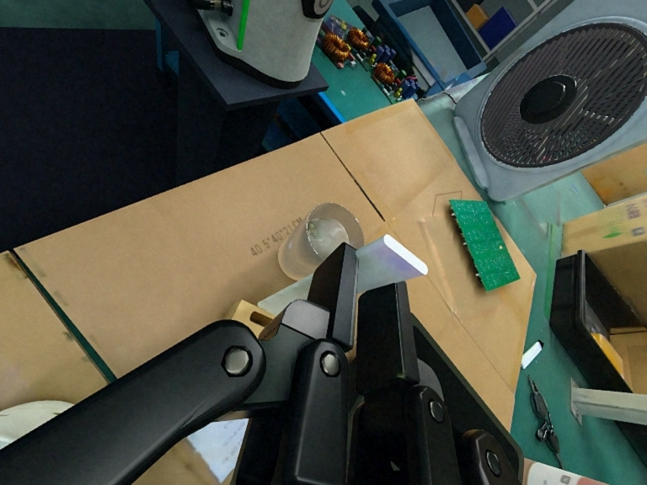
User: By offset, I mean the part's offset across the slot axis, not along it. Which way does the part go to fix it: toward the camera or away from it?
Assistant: Away from the camera, 3 mm.
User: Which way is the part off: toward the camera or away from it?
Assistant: Toward the camera, 3 mm.
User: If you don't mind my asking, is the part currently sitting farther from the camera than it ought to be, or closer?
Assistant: closer
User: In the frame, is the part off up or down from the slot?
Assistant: up
